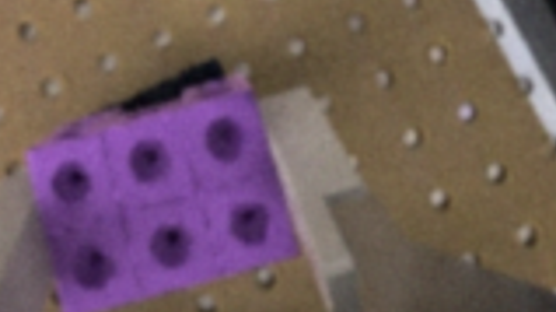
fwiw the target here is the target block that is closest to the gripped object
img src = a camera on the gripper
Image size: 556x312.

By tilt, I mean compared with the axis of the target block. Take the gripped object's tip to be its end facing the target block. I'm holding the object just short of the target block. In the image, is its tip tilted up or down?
Up
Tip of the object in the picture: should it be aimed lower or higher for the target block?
lower
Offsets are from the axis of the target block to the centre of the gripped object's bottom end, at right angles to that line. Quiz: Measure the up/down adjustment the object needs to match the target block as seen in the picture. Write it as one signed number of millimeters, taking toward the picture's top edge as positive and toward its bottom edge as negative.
+3 mm
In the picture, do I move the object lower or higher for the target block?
Move it higher in the picture.
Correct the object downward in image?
No
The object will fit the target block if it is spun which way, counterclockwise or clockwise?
counterclockwise
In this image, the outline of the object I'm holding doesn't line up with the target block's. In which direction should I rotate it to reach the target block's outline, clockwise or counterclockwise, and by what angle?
Counterclockwise, 9.6°.
